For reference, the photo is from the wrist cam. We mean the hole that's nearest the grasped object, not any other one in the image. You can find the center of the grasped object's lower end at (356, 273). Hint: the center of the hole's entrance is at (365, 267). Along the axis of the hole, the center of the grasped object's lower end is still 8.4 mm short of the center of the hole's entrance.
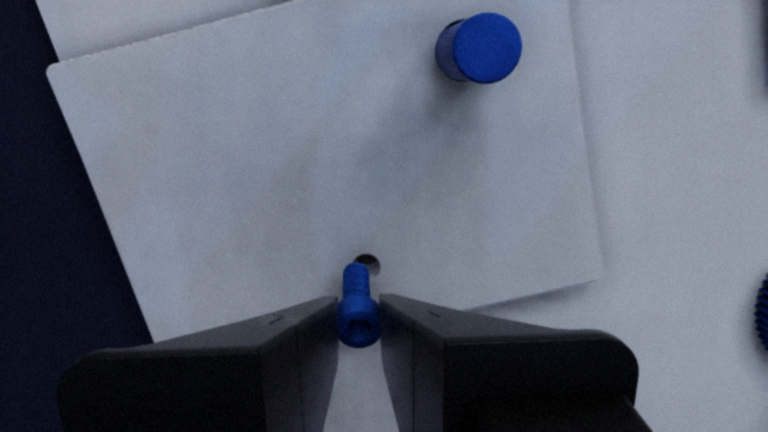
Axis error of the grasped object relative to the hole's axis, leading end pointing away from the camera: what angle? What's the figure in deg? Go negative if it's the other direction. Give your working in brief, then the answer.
If it were straight, the grasped object would be seen about 23° from end-on
It's seen about 32° from end-on
Its tail end leans 32 - 23 = 9° away from the camera, so its leading end points toward the camera
Final answer: -9
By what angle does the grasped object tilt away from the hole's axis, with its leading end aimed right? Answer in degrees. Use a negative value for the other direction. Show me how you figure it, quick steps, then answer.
Leading end at (356, 273)
20 mm back along its center line: (358, 312)
If it were straight, that would be at (353, 301)
The difference has a component of 5.5 px right
At about 3.66 px/mm, that's 5.5 / 3.66 = 1.5 mm
Its tail end leans asin(1.5 / 20) = 4° that way, so its leading end points left
Final answer: -4
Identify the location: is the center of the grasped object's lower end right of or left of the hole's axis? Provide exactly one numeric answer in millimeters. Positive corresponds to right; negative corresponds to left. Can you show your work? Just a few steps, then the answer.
Leading end at (356, 273), hole at (365, 267)
Gap along the axis ≈ 8.4 mm
Pushed straight in, it lands at (357, 263)
Its miss has a component of 9.2 px left
Scale that way ≈ 3.09 px/mm
Offset = 9.2 / 3.09 = 3.0 mm
Final answer: -3.0
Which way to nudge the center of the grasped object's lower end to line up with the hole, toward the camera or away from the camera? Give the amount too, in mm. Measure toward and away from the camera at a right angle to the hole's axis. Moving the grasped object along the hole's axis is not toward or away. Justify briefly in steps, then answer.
Leading end at (356, 273), hole at (365, 267)
Gap along the axis ≈ 8.4 mm
Pushed straight in, it lands at (357, 263)
Its miss has a component of 3.8 px toward the camera
Scale that way ≈ 2.89 px/mm
Offset = 3.8 / 2.89 = 1.3 mm
Final answer: Away, 1.3 mm
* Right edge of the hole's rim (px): (379, 268)
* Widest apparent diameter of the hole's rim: 28 px
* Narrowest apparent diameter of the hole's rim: 26 px
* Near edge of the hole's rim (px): (366, 254)
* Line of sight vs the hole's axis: 22°
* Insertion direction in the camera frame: [-0.01, -0.28, 0.96]
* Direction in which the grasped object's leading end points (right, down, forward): [-0.08, -0.44, 0.89]
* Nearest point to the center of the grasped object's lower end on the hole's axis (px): (365, 277)
